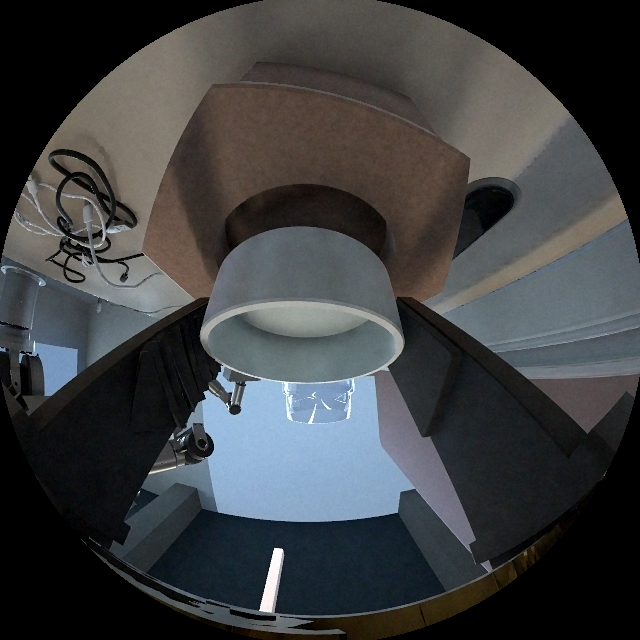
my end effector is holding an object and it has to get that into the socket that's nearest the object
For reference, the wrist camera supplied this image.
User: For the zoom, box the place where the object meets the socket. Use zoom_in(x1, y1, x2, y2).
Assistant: zoom_in(100, 70, 440, 410)
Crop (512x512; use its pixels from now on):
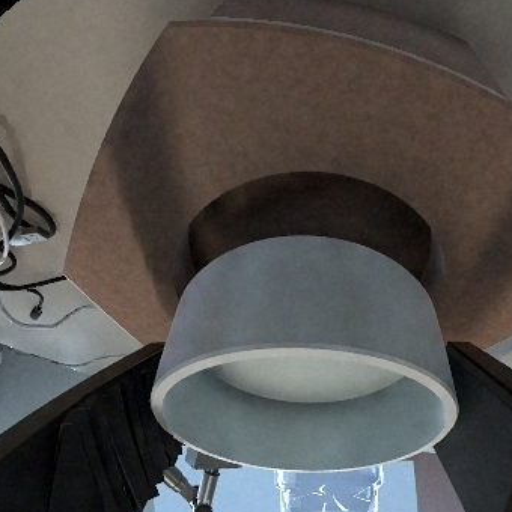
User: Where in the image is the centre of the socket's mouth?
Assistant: (308, 296)
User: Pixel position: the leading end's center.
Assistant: (306, 338)
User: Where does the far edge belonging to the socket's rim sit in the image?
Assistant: (306, 367)
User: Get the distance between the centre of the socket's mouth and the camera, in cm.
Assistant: 8.9 cm
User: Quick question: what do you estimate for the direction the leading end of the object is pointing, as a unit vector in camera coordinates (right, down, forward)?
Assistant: [-0.01, -0.86, 0.51]
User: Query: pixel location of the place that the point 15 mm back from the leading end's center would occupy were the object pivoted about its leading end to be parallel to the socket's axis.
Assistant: (305, 388)
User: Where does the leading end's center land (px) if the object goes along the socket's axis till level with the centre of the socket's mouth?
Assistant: (306, 314)
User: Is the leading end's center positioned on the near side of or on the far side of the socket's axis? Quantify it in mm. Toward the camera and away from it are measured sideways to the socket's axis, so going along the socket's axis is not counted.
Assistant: 7.5 mm to the far side
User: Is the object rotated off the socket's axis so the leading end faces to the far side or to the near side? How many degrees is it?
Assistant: 1° to the far side
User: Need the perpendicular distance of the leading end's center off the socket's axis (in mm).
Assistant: 7.6
